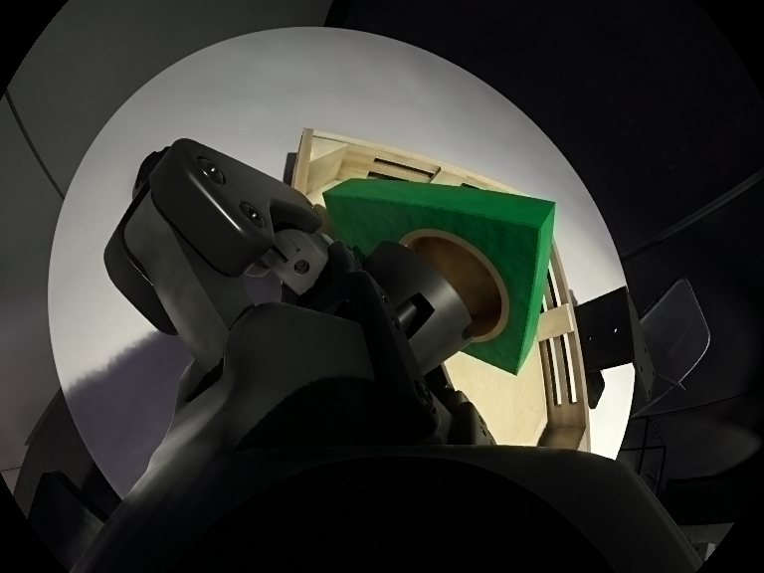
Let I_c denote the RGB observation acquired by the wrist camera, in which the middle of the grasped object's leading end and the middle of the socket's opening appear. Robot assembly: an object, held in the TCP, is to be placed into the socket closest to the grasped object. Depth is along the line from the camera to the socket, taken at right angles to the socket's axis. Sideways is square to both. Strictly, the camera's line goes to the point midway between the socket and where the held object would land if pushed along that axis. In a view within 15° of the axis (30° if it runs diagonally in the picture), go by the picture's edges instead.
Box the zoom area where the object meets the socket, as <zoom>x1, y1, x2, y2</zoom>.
<zoom>300, 80, 600, 380</zoom>
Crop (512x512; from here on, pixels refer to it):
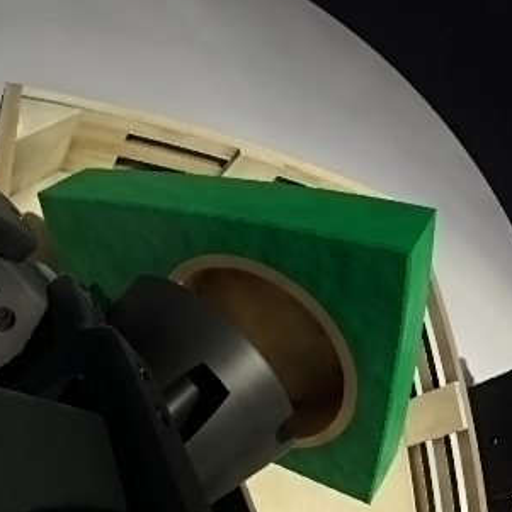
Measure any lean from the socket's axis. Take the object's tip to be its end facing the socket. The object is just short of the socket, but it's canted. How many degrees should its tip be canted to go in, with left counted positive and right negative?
+2°
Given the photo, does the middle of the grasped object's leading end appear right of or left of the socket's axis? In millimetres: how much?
7.3 mm left
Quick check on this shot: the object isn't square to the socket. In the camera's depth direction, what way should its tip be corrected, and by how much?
Away from the camera, 14°
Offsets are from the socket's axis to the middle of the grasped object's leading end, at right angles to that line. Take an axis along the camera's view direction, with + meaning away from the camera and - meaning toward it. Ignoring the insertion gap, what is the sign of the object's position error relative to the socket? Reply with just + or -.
-
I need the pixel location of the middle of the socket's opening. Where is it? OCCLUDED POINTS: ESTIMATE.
(248, 360)
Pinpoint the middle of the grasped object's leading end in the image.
(204, 369)
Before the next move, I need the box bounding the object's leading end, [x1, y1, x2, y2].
[126, 274, 296, 453]
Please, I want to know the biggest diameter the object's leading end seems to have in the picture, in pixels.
231
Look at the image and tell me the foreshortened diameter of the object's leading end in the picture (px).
86
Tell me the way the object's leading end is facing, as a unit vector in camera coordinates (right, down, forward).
[0.72, -0.63, 0.29]
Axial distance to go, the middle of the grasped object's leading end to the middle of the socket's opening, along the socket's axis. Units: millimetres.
19.0 mm
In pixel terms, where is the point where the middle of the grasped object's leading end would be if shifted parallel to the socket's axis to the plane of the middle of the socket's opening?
(242, 331)
